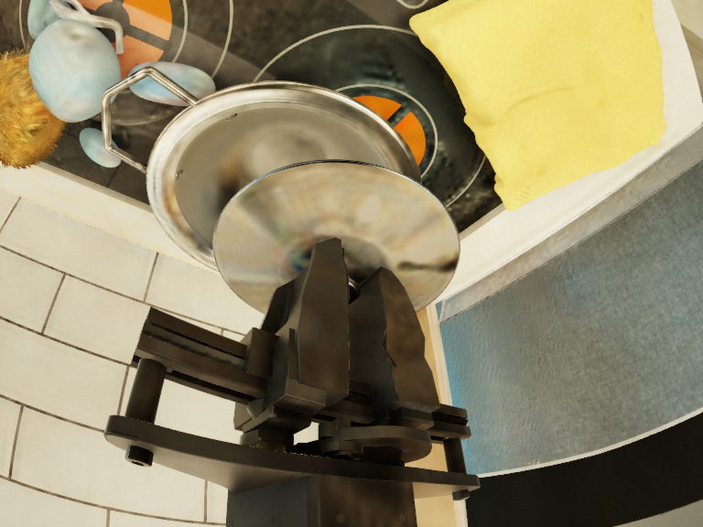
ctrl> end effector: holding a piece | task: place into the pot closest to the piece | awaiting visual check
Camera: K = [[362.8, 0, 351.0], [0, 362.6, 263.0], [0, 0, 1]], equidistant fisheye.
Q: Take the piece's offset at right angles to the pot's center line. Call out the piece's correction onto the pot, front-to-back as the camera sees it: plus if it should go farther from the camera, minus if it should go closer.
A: -1.8 mm
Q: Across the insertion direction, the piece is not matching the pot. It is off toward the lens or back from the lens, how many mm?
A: Back from the lens, 1.8 mm.
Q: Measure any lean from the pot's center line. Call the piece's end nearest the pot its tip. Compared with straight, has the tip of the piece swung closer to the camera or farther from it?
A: farther
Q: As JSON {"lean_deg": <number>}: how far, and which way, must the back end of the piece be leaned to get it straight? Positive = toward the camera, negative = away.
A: {"lean_deg": -4.9}
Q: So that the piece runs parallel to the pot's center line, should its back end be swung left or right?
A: Right
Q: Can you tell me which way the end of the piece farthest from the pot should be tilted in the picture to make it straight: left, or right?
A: Right
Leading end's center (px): (335, 265)
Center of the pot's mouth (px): (281, 212)
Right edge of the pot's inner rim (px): (400, 218)
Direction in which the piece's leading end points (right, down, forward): [-0.01, -0.75, 0.66]
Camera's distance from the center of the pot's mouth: 13.4 cm
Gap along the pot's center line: 21.9 mm
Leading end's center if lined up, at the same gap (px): (276, 260)
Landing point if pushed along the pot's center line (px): (334, 218)
